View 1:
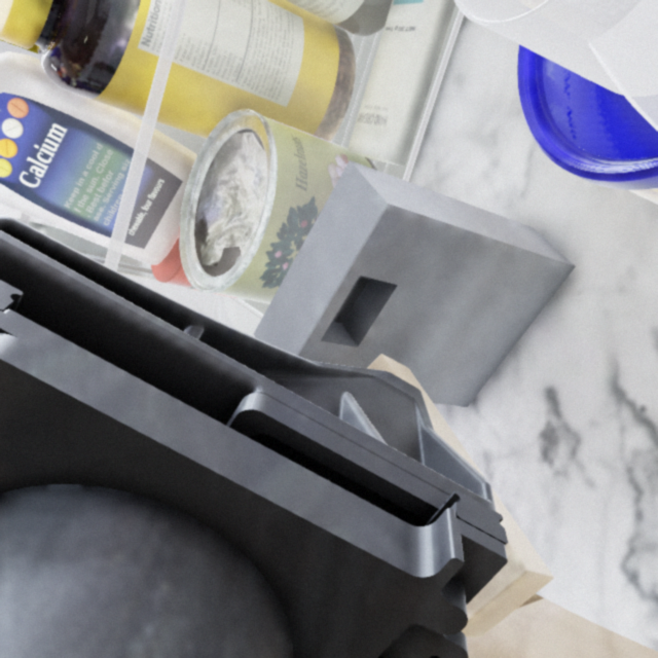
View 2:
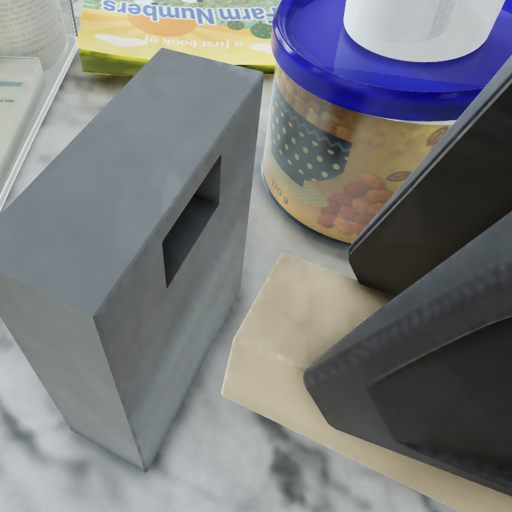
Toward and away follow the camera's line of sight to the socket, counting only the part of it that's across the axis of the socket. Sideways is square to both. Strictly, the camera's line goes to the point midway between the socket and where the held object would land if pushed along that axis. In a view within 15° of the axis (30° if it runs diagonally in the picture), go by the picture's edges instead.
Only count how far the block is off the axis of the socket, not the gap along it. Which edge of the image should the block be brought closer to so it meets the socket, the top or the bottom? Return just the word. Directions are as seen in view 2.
top
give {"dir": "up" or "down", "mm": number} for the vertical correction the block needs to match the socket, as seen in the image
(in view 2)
{"dir": "up", "mm": 13.4}
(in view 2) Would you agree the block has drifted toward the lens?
Yes
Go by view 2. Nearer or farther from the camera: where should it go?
farther
